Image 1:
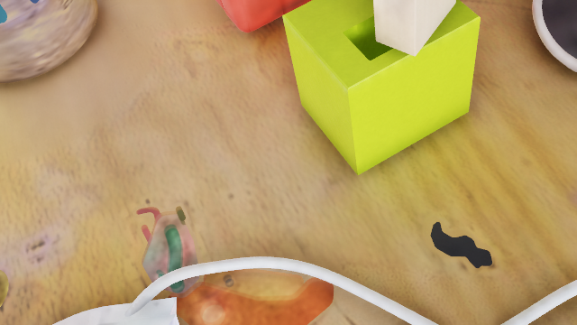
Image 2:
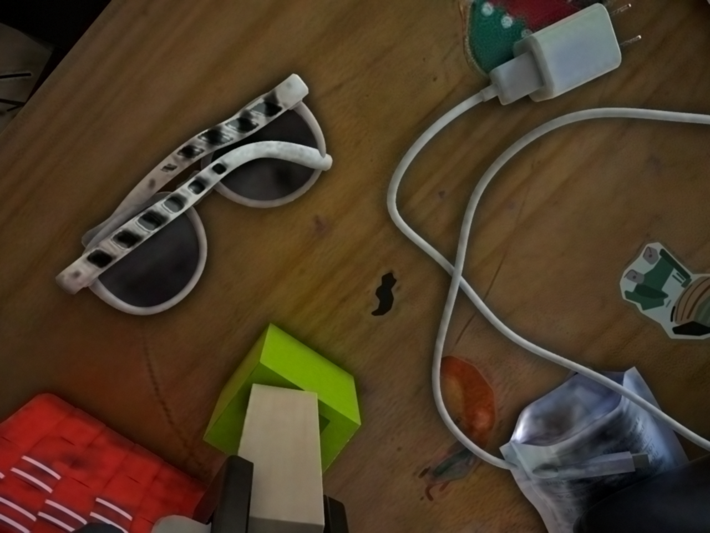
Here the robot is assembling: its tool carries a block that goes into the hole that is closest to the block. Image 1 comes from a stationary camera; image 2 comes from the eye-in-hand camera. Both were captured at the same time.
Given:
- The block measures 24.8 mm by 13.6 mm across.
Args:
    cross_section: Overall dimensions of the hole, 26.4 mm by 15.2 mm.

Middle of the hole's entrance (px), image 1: [392, 27]
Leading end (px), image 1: [416, 22]
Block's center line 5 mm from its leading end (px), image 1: [416, 10]
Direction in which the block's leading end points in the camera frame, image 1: [0.16, 0.54, 0.83]
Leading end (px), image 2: [282, 404]
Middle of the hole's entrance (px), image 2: [291, 418]
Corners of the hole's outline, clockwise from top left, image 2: [274, 385], [330, 420], [308, 450], [251, 416]
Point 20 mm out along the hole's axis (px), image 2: [288, 446]
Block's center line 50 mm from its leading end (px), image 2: [275, 483]
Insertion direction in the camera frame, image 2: [-0.07, -0.22, 0.97]
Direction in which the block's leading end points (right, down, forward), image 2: [-0.09, -0.21, 0.97]
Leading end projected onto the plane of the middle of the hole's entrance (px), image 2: [282, 403]
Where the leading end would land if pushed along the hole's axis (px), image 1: [416, 23]

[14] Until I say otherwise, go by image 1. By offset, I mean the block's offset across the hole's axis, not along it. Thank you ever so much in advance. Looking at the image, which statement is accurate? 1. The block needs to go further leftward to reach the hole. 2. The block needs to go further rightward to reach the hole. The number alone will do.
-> 1

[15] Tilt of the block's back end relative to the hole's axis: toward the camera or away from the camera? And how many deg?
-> Toward, 1 degree

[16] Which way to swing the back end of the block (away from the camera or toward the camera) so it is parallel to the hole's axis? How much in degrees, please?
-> Away, 1 degree

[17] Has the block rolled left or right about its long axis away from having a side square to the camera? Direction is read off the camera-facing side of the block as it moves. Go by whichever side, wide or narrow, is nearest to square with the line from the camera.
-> Left

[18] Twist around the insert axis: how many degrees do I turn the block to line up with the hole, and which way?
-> 24°, clockwise

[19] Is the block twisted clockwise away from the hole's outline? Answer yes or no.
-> No

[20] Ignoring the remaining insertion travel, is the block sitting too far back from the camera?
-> Yes.

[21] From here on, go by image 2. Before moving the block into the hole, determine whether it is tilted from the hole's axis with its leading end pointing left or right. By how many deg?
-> Left, 1 degree
